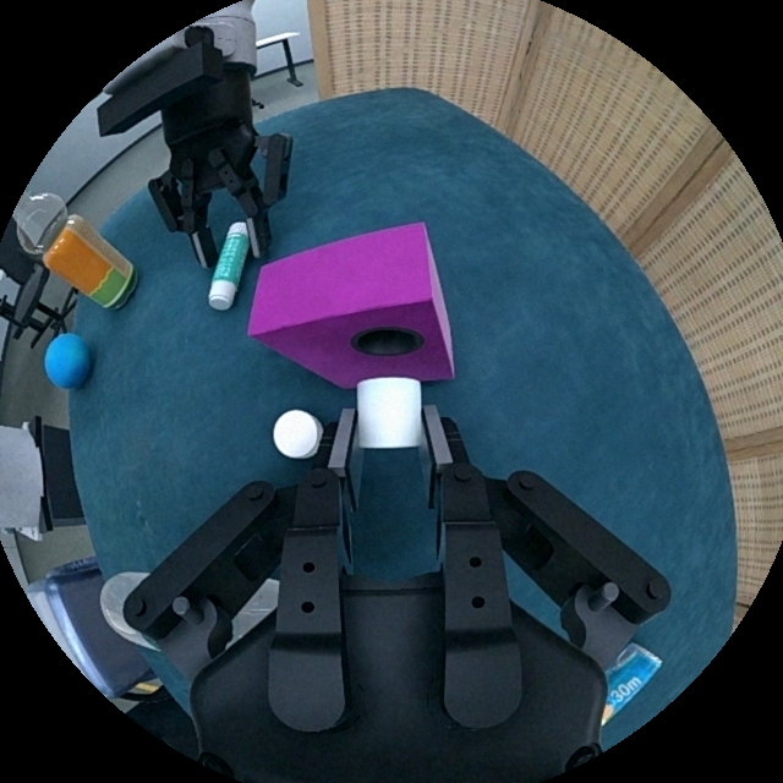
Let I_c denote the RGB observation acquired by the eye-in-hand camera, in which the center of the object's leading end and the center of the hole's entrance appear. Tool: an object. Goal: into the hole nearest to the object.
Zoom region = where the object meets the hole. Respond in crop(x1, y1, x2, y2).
crop(290, 270, 470, 450)
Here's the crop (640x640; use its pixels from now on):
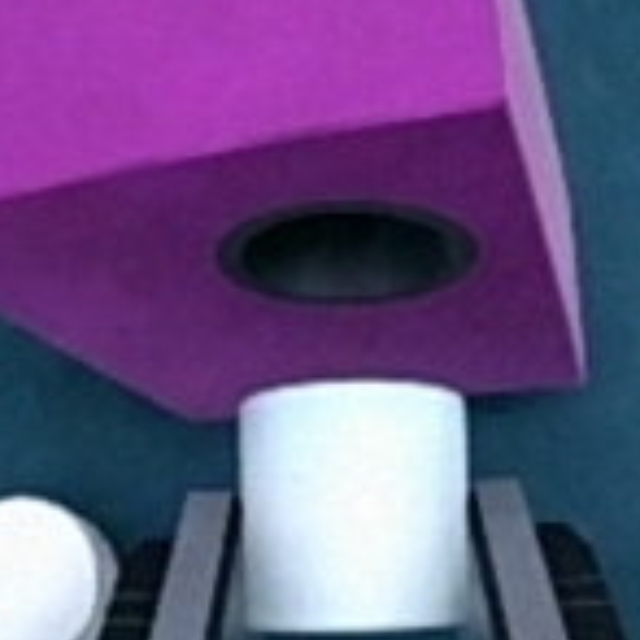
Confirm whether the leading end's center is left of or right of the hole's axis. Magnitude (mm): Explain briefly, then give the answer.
Leading end at (351, 405), hole at (346, 259)
Gap along the axis ≈ 18.7 mm
Pushed straight in, it lands at (348, 253)
Its miss has a component of 2.2 px right
Scale that way ≈ 8.38 px/mm
Offset = 2.2 / 8.38 = 0.3 mm
Answer: 0.3 mm right
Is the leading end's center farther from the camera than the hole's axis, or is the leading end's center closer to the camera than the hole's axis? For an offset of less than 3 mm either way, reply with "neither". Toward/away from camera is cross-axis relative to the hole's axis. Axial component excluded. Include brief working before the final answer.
Leading end at (351, 405), hole at (346, 259)
Gap along the axis ≈ 18.7 mm
Pushed straight in, it lands at (348, 253)
Its miss has a component of 5.3 px closer to the camera
Scale that way ≈ 3.33 px/mm
Offset = 5.3 / 3.33 = 1.6 mm
Answer: neither
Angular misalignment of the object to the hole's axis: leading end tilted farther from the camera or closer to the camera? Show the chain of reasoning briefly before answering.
If it were straight, the object would be seen about 75° from end-on
It's seen about 79° from end-on
Its rear end leans 79 - 75 = 4° farther from the camera, so its leading end points closer to the camera
Answer: closer
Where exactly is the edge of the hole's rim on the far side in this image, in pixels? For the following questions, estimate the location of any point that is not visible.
(347, 297)
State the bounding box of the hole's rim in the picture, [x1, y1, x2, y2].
[239, 212, 454, 297]
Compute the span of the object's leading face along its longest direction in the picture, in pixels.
222
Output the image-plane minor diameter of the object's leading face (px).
42
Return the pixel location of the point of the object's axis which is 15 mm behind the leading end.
(355, 538)
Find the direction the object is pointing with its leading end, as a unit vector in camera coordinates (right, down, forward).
[-0.03, -0.99, 0.17]
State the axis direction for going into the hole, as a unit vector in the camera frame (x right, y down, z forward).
[-0.02, -0.97, 0.24]
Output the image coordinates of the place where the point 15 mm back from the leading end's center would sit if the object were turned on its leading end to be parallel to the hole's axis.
(354, 537)
